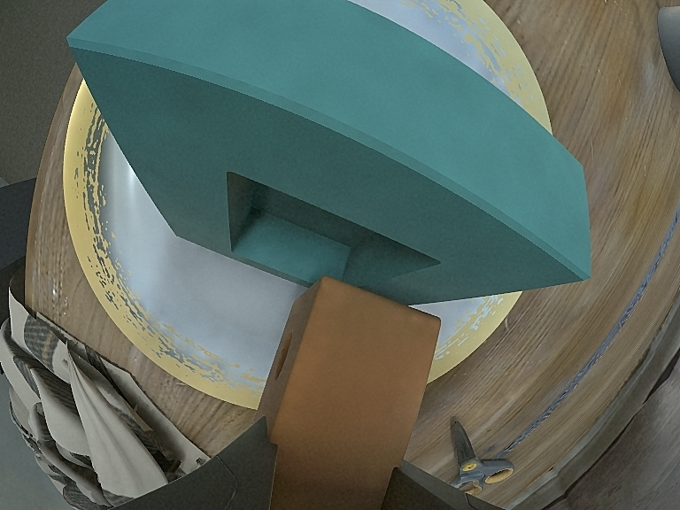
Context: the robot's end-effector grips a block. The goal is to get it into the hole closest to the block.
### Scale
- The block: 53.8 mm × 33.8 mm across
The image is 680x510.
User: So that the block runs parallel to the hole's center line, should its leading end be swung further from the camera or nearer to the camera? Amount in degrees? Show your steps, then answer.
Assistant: If it were straight, the block would be seen about 82° from end-on
It's seen about 79° from end-on
Its rear end leans 82 - 79 = 3° nearer to the camera, so its leading end points further from the camera
Answer: nearer, 3°
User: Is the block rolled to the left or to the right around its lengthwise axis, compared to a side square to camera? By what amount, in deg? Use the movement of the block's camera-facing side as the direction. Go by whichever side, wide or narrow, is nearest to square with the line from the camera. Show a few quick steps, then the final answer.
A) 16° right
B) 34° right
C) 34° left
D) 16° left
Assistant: Across its leading end, its midline runs from (305, 290) to (398, 323)
Square to the camera, that would run from (304, 292) to (403, 322)
So it's rolled about 16° to the right
Answer: A
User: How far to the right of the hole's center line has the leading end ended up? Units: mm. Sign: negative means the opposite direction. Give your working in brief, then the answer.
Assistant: Leading end at (353, 307), hole at (303, 255)
Gap along the axis ≈ 4.1 mm
Pushed straight in, it lands at (357, 296)
Its miss has a component of 62.4 px to the right
Scale that way ≈ 3.54 px/mm
Offset = 62.4 / 3.54 = 17.6 mm
Answer: 17.6
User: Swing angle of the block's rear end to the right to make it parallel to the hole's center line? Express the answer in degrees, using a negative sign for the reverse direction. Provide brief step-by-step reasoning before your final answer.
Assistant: Leading end at (353, 307)
50 mm back along its center line: (307, 453)
If it were straight, that would be at (308, 451)
The difference has a component of 1.3 px to the left
At about 3.16 px/mm, that's 1.3 / 3.16 = 0.4 mm
Its rear end leans asin(0.4 / 50) = 0° that way
Answer: 0
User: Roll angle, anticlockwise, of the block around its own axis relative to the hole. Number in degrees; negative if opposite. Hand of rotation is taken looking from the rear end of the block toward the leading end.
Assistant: 4
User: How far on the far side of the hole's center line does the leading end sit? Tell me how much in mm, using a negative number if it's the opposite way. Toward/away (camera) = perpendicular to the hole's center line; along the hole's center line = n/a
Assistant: 27.9
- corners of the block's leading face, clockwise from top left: (294, 300), (324, 272), (443, 316), (369, 327)
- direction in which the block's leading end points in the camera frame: [0.29, -0.89, 0.34]
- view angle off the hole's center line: 75°
